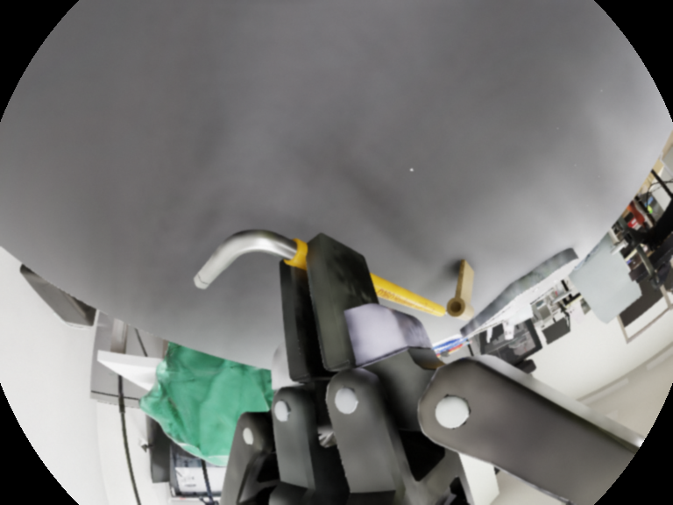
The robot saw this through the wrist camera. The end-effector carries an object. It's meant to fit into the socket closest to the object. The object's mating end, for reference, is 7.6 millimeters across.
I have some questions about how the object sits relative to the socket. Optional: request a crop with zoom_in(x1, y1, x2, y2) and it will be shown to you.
zoom_in(400, 260, 500, 360)
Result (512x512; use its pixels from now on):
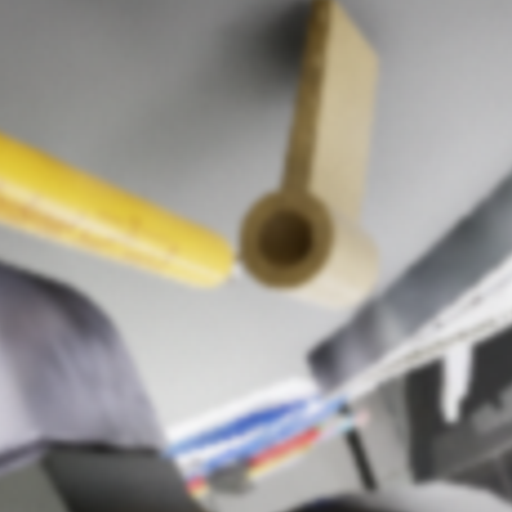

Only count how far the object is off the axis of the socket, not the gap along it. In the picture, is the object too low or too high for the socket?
It's too low in the picture.

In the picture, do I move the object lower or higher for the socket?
Move it higher in the picture.

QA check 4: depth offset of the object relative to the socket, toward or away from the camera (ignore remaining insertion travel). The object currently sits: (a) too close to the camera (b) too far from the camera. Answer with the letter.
b
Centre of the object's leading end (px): [230, 269]
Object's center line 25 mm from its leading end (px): [176, 248]
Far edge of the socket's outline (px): [260, 228]
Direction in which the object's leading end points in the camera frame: [0.65, 0.31, 0.69]
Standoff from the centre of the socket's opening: 0.0083 m
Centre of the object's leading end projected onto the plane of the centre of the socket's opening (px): [246, 274]
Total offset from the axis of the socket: 0.0079 m
